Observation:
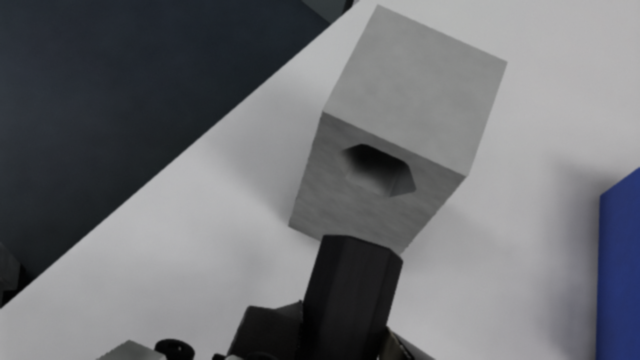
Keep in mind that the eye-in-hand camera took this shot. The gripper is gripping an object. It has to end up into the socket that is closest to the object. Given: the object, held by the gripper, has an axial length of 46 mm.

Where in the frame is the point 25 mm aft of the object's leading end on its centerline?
(336, 339)
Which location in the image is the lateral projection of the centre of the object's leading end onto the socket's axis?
(350, 229)
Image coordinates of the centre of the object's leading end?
(363, 246)
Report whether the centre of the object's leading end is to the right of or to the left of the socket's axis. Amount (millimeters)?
right, 4.9 mm
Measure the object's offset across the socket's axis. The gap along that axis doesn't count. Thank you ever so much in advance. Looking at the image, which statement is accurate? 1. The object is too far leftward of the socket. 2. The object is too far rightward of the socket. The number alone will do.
2
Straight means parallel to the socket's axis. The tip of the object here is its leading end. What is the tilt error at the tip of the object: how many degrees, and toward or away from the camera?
14.5° toward the camera
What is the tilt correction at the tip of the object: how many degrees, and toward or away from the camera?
14.5° away from the camera
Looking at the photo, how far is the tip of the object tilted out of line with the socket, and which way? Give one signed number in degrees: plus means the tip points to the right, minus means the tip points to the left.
-6.9°
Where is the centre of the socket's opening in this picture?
(375, 172)
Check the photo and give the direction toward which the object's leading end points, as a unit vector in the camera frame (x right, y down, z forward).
[0.29, -0.93, 0.24]
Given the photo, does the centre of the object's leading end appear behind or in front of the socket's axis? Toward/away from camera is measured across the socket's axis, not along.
behind
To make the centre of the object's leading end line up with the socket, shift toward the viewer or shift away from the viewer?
toward
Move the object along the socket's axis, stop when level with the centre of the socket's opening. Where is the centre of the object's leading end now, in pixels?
(387, 189)
